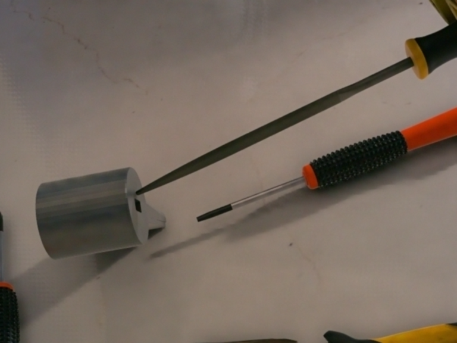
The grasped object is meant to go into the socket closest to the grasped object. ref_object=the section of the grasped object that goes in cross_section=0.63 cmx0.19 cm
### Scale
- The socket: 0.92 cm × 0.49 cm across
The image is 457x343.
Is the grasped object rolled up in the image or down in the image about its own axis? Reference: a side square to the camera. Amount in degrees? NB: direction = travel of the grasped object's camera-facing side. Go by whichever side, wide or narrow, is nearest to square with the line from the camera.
Hard to tell from this view: probably between 38 degrees up and 9 degrees up. A closer look or another angle would help.

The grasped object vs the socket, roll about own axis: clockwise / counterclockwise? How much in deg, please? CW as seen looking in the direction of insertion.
Hard to tell from this view: probably between 17 degrees clockwise and 12 degrees counterclockwise. A closer look or another angle would help.

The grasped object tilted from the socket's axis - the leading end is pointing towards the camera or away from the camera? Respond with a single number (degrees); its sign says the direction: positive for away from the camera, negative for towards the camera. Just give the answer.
1

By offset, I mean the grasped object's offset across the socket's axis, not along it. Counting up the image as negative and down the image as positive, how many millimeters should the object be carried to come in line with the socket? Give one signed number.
+4.6 mm

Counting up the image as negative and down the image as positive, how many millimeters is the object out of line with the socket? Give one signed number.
-4.6 mm

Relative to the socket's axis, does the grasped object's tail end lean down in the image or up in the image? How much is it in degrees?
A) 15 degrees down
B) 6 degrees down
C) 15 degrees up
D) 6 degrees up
C

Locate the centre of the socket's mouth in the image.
(138, 205)

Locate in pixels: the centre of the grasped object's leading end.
(136, 193)

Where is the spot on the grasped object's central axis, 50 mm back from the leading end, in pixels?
(253, 137)

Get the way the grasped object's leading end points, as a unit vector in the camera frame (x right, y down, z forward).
[-0.90, 0.43, 0.11]

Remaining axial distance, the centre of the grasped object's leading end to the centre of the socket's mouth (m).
0.0003 m

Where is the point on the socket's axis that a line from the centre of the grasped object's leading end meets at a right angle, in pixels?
(138, 205)

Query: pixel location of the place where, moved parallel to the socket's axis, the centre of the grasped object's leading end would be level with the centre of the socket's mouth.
(135, 193)
